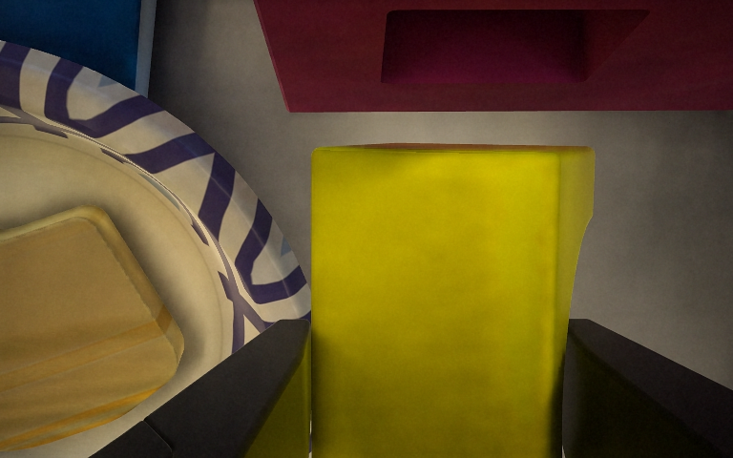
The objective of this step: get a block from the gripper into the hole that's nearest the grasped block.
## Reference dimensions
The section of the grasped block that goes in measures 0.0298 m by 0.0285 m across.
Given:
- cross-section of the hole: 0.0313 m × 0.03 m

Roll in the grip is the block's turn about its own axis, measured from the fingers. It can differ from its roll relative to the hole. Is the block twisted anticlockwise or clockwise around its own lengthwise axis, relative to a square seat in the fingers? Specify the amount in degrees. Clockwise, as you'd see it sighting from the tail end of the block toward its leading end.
Anticlockwise, 23°

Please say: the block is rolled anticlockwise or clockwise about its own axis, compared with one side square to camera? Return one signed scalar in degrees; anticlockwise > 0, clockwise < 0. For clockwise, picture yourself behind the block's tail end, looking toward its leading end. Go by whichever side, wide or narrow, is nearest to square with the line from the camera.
16

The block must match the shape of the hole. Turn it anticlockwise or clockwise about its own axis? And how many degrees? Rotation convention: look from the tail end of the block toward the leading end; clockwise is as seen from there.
Clockwise, 24°

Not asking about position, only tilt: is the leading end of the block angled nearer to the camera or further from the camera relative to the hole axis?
Nearer

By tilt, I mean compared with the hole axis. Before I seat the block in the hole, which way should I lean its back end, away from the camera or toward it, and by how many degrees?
Toward the camera, by 14 degrees.

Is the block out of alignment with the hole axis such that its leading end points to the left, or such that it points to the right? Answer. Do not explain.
Right

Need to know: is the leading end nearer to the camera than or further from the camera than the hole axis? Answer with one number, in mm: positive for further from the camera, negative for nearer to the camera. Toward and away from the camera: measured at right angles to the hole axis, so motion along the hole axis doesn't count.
-5.2

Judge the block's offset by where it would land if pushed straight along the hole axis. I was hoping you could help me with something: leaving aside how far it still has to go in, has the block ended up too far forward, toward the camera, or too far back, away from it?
forward

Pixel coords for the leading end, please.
[462, 146]

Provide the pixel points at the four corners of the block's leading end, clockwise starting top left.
[307, 146], [392, 142], [596, 145], [561, 152]

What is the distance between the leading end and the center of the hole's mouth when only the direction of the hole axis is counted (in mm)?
13.9 mm

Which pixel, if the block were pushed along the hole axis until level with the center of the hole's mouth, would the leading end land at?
[459, 40]

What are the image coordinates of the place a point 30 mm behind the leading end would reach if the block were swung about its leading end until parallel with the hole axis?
[467, 385]

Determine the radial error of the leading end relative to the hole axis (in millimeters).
7.3 mm
